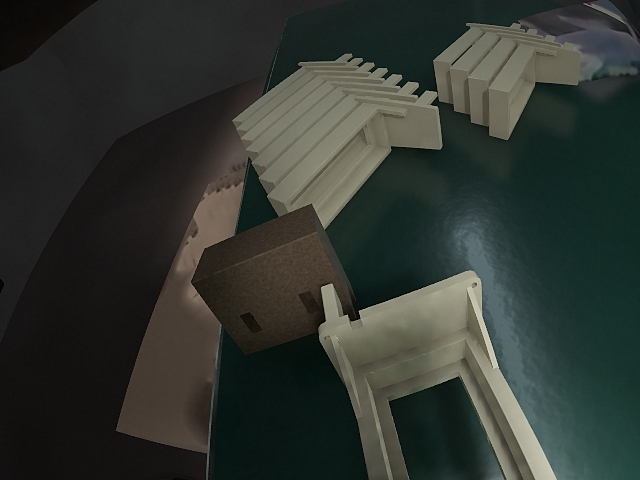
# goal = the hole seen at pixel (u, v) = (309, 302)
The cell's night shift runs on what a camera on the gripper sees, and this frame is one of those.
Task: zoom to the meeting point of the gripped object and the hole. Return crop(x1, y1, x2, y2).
crop(260, 230, 450, 420)
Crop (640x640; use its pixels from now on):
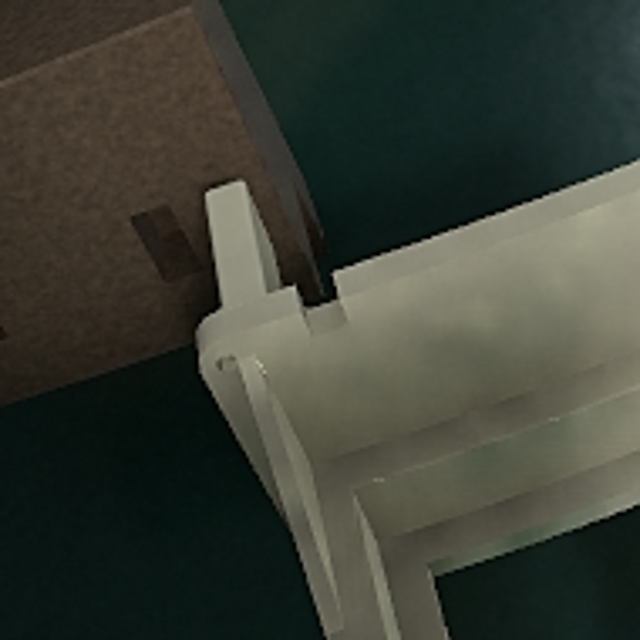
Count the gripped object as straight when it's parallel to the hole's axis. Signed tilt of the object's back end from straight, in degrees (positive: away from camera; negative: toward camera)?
+1.9°
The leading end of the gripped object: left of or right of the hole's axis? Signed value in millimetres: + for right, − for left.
9
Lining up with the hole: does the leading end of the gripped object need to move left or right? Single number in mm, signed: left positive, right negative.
9
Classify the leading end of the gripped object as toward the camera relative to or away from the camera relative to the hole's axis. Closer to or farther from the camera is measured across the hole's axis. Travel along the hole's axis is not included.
Toward
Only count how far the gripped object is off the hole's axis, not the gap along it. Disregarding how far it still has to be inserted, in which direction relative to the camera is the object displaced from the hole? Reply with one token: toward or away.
toward
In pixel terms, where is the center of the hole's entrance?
(166, 244)
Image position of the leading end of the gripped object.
(239, 220)
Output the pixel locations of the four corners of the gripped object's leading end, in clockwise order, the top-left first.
(202, 190), (243, 176), (273, 247), (235, 260)
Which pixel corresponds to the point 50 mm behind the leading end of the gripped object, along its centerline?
(306, 575)
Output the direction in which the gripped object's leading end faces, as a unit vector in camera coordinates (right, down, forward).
[-0.09, -0.50, 0.86]
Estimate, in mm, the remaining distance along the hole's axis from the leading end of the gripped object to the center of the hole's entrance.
10 mm
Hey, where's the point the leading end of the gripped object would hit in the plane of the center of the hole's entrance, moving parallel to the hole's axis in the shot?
(229, 172)
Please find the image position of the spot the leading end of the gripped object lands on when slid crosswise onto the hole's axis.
(172, 293)
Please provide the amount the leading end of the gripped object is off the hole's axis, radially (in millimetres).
14 mm
